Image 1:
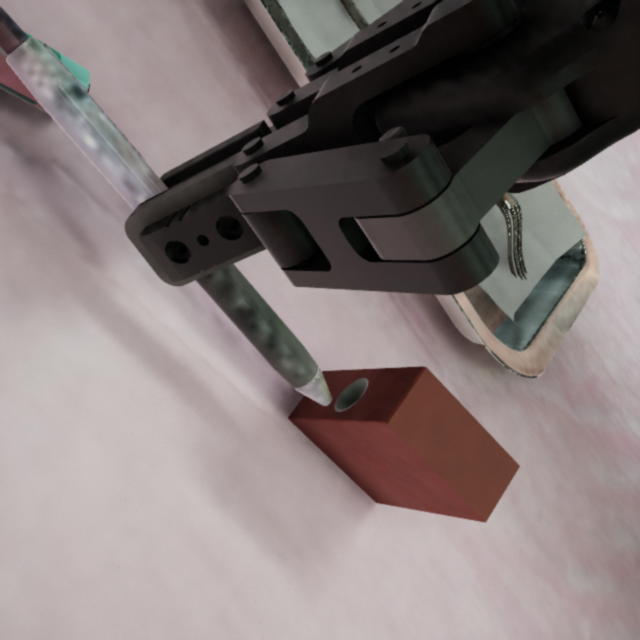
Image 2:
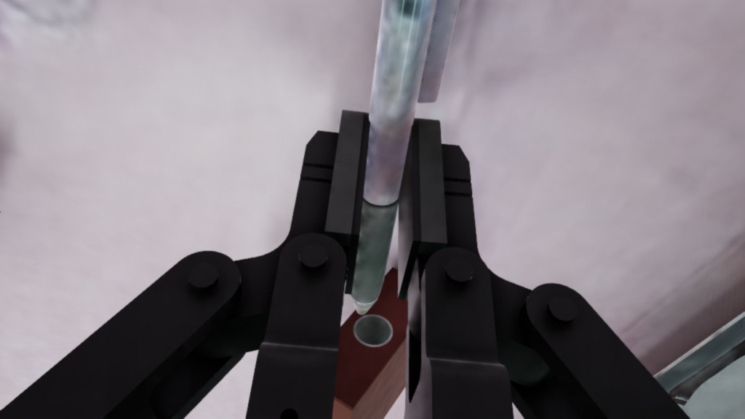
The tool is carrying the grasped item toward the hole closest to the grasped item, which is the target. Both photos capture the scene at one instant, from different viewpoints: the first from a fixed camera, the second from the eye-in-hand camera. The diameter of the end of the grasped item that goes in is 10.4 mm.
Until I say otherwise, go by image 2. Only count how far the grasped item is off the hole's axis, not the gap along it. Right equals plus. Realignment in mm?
4.5 mm
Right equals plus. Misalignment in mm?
-4.5 mm
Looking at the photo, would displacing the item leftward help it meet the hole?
No
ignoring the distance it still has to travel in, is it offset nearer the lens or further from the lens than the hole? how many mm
further from the lens, 4.2 mm
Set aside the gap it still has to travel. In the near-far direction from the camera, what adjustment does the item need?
Move it nearer the camera.
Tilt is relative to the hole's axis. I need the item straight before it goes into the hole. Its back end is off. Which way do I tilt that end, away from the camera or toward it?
Away from the camera.
